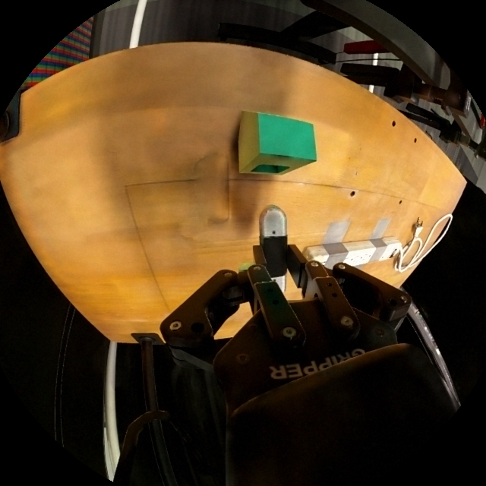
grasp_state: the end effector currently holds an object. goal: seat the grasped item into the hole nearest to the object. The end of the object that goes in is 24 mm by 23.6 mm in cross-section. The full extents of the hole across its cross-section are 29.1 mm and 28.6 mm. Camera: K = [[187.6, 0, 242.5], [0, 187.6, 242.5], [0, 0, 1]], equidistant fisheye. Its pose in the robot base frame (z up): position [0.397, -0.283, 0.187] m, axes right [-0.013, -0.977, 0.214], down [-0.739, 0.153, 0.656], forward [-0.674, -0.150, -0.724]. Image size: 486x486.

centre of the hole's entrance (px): (269, 169)
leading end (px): (271, 205)
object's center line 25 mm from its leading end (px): (272, 233)
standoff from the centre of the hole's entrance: 32.4 mm
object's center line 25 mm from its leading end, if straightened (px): (271, 233)
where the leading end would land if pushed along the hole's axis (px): (270, 169)
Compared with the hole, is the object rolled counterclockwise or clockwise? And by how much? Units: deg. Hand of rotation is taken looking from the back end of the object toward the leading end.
18 deg counterclockwise
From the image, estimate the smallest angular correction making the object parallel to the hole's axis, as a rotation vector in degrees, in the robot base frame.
[-1, 6, -4]
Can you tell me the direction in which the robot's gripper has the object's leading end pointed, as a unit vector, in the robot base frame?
[0.90, -0.04, -0.44]
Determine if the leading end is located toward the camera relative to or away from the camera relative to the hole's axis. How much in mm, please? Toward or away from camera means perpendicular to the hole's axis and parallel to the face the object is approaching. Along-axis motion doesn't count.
Hard to tell from this view: somewhere between 6.0 mm toward and 11.0 mm away. I'd look again from closer, or from another side.
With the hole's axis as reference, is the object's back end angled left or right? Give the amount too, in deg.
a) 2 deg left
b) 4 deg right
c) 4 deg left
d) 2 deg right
d
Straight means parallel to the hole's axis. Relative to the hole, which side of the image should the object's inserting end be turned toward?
Right
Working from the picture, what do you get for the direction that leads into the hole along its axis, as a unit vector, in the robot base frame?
[0.84, -0.11, -0.54]
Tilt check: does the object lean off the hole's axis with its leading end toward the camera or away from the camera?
toward
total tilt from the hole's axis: 7 deg
